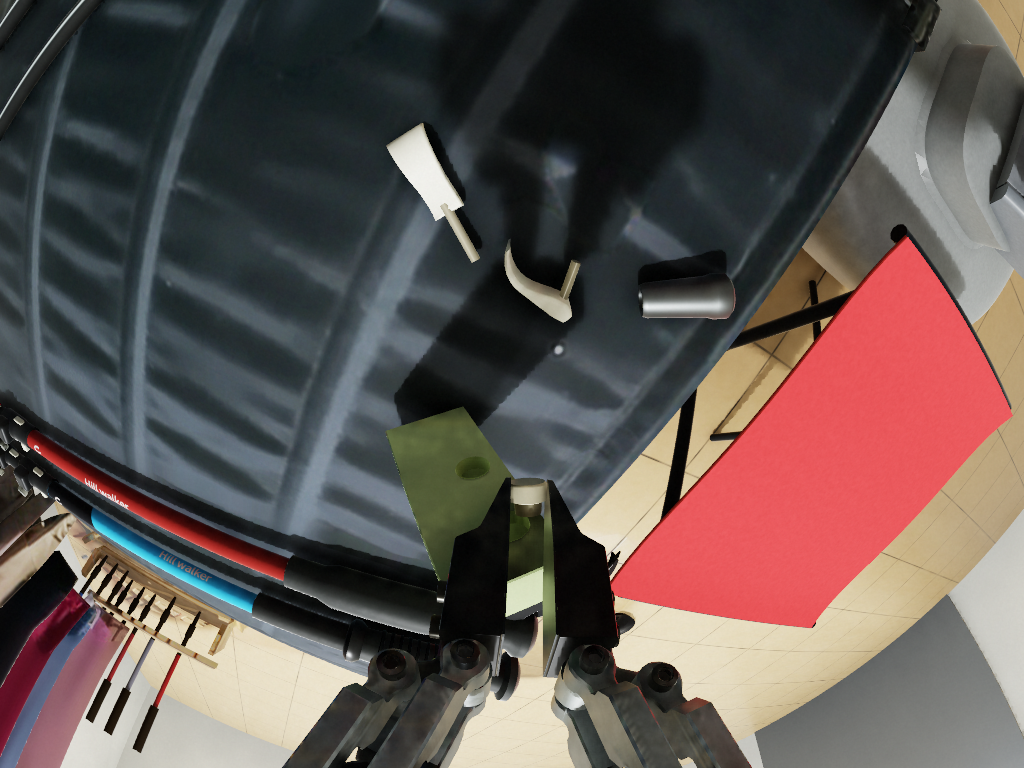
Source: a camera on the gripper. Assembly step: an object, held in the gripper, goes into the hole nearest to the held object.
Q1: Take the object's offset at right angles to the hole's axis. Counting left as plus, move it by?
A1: 7 mm
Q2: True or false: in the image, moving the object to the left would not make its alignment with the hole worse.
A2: True
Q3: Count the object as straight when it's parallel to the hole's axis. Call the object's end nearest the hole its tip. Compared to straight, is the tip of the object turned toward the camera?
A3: Yes
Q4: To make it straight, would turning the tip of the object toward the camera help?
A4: No
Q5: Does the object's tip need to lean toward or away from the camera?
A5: It needs to lean away from the camera.
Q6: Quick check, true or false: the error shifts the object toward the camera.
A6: True
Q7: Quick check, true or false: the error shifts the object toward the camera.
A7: True
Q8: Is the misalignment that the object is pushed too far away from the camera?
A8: No
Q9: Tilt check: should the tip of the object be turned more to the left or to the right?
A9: right
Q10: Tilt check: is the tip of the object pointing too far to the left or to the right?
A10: left
